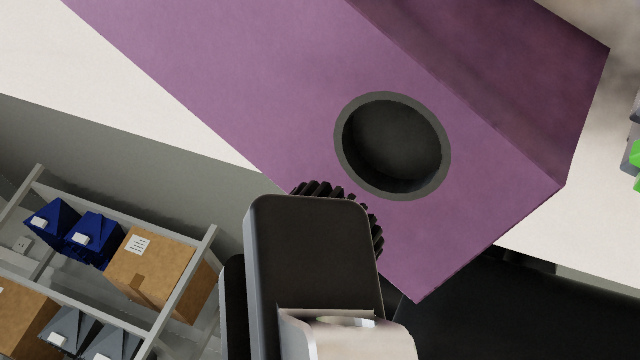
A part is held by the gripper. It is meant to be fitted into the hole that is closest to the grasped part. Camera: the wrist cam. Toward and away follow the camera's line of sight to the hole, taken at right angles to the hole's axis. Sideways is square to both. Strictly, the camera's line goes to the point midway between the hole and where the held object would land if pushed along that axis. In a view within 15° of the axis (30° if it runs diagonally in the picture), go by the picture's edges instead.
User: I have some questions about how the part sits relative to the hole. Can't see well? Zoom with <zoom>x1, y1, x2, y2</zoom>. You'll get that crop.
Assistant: <zoom>230, 20, 540, 330</zoom>
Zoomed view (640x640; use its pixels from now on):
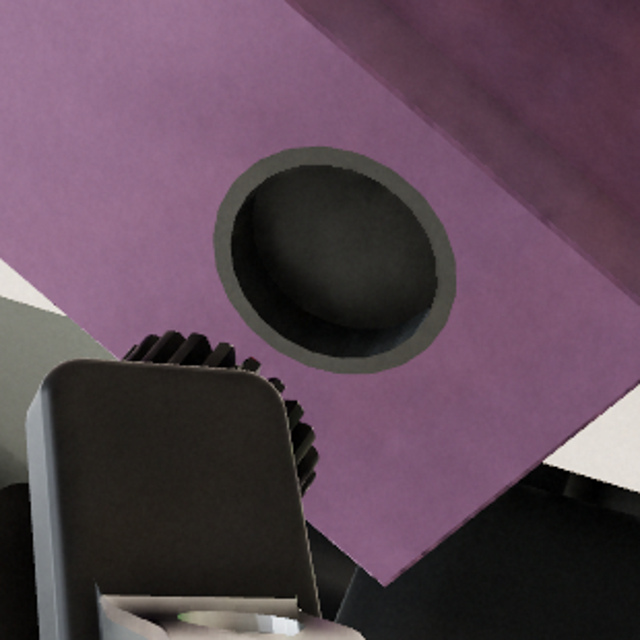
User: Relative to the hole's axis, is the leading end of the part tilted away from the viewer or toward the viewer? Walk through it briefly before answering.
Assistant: Leading end at (220,417)
10 mm back along its center line: (167,486)
If it were straight, that would be at (178,475)
The difference has a component of 17.5 px away from the viewer
At about 7.86 px/mm, that's 17.5 / 7.86 = 2.2 mm
Its tail end leans asin(2.2 / 10) = 13° that way, so its leading end points toward the viewer
Final answer: toward
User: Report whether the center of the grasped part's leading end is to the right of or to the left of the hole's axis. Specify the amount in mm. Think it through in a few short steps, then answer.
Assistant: Leading end at (220,417), hole at (331,264)
Gap along the axis ≈ 32.6 mm
Pushed straight in, it lands at (329,264)
Its miss has a component of 1.7 px to the left
Scale that way ≈ 8.8 px/mm
Offset = 1.7 / 8.8 = 0.2 mm
Final answer: 0.2 mm left
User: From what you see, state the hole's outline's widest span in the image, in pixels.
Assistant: 217
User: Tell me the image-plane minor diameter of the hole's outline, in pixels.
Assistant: 180
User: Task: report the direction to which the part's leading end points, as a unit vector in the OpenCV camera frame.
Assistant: [0.50, -0.61, 0.62]
